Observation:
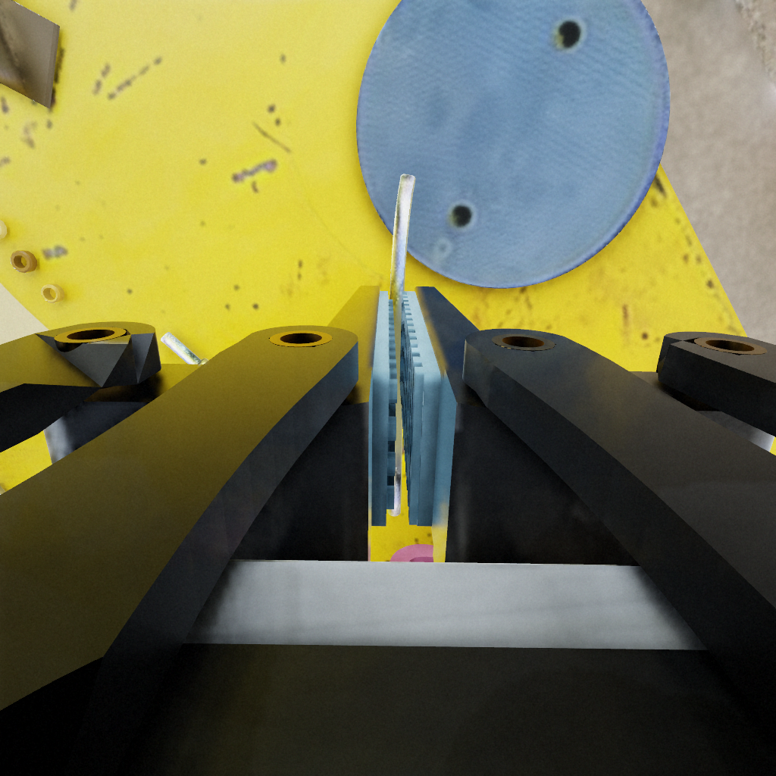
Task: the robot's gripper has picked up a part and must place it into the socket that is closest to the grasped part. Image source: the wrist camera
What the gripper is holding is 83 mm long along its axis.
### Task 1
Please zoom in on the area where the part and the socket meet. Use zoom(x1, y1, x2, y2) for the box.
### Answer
zoom(240, 400, 500, 660)
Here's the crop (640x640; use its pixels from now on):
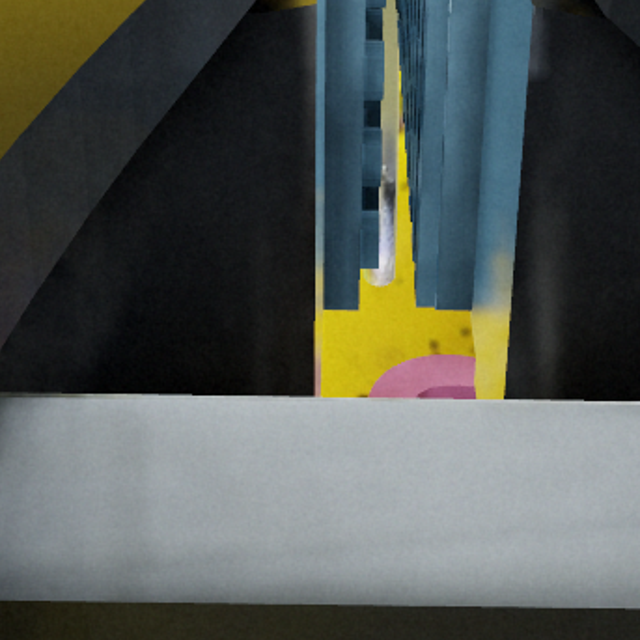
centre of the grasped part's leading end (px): [378, 279]
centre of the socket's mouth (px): [455, 408]
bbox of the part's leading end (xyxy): [363, 271, 394, 287]
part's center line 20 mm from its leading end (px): [385, 104]
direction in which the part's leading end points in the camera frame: [-0.03, 0.97, 0.26]
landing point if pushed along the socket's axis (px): [374, 379]
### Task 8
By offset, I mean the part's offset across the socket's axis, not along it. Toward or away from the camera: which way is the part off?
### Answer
Away from the camera
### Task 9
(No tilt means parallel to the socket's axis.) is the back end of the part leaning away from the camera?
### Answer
yes
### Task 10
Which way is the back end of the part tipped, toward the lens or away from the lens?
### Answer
Away from the lens
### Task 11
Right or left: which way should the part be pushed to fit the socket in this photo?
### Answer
It should be pushed to the right.
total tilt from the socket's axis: 3°
